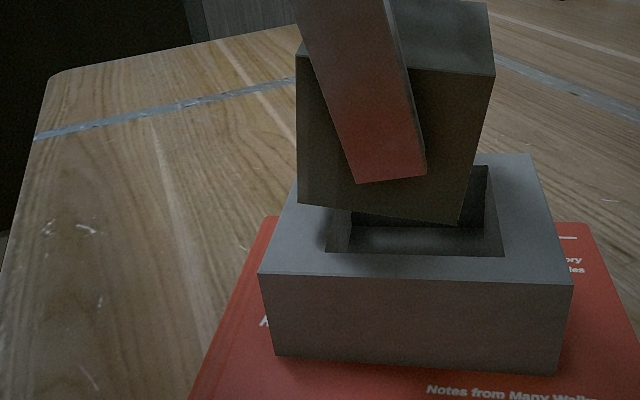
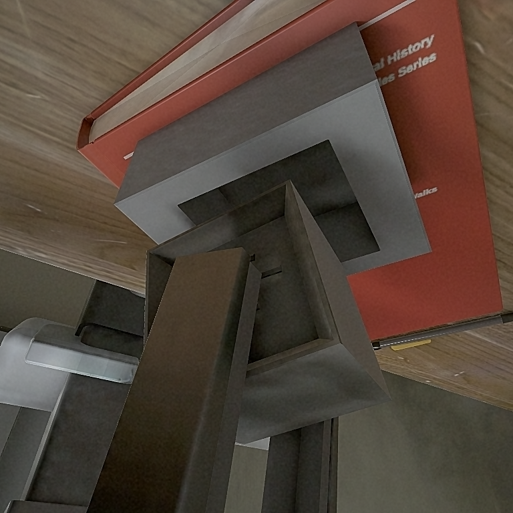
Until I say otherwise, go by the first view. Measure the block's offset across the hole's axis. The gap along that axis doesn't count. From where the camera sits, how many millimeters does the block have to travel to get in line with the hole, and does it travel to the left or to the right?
11 mm, to the right
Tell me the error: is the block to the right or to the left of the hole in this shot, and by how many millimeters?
To the left, 11 millimeters
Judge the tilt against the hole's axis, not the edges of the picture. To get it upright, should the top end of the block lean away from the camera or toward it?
away
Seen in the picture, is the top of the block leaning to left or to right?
right
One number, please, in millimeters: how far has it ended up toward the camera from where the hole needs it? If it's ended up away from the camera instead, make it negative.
-5 mm
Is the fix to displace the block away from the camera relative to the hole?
No
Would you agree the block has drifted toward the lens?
No
